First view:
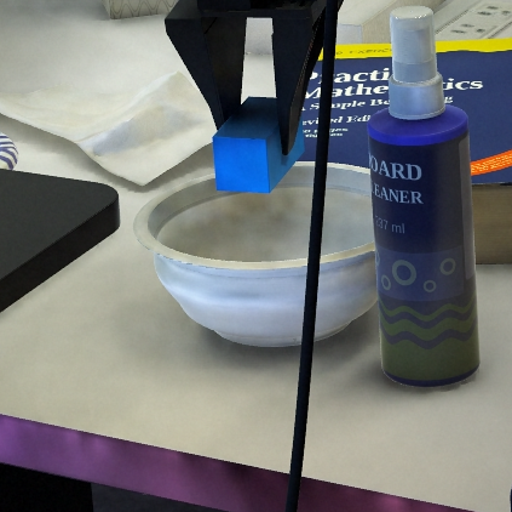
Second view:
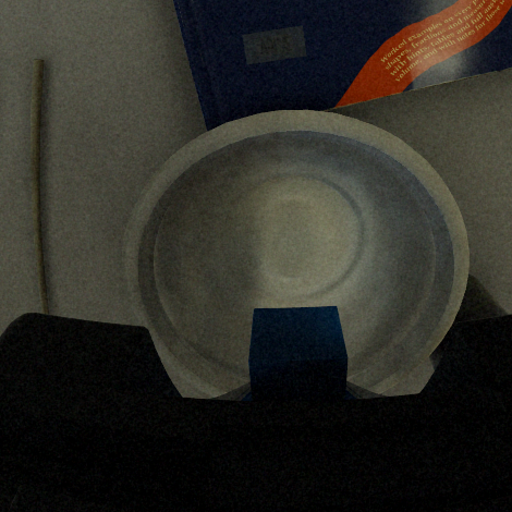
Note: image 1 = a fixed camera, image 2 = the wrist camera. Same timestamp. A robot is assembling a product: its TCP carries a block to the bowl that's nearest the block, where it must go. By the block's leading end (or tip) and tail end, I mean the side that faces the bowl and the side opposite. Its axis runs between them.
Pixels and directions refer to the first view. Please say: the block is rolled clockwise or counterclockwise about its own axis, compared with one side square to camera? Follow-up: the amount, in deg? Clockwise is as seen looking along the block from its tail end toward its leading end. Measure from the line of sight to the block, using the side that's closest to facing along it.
clockwise, 20 degrees
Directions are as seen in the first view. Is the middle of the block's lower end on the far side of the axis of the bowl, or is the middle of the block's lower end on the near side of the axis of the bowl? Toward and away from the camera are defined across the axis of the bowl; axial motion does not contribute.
near side
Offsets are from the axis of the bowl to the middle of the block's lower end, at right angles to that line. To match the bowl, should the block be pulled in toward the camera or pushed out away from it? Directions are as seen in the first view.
Pushed out
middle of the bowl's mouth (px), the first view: [278, 213]
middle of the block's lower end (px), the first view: [261, 171]
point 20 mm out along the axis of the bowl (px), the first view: [275, 178]
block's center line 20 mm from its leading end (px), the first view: [258, 135]
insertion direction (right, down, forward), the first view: [0.08, 0.93, 0.37]
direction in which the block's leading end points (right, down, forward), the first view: [0.08, 0.92, 0.38]
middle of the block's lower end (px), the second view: [296, 369]
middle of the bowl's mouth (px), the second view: [296, 290]
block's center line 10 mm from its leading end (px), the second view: [297, 386]
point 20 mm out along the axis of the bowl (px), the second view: [298, 315]
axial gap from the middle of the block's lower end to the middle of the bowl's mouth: 31.1 mm
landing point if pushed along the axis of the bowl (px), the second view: [294, 325]
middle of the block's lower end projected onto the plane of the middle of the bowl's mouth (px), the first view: [264, 226]
